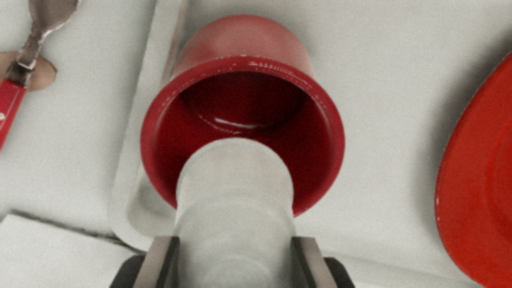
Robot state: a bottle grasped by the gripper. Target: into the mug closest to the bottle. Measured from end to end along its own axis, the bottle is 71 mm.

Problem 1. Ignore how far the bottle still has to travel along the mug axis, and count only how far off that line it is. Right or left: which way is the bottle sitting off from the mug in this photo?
left
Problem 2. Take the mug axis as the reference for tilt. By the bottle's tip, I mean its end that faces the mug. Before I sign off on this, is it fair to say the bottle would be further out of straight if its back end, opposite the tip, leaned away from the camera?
No
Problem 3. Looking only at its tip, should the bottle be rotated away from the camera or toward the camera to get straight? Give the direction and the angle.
Toward the camera, 16.9°
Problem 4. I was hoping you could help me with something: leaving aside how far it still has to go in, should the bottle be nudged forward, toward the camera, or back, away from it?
back
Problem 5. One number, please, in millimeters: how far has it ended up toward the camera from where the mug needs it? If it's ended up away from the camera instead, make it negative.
+1.7 mm
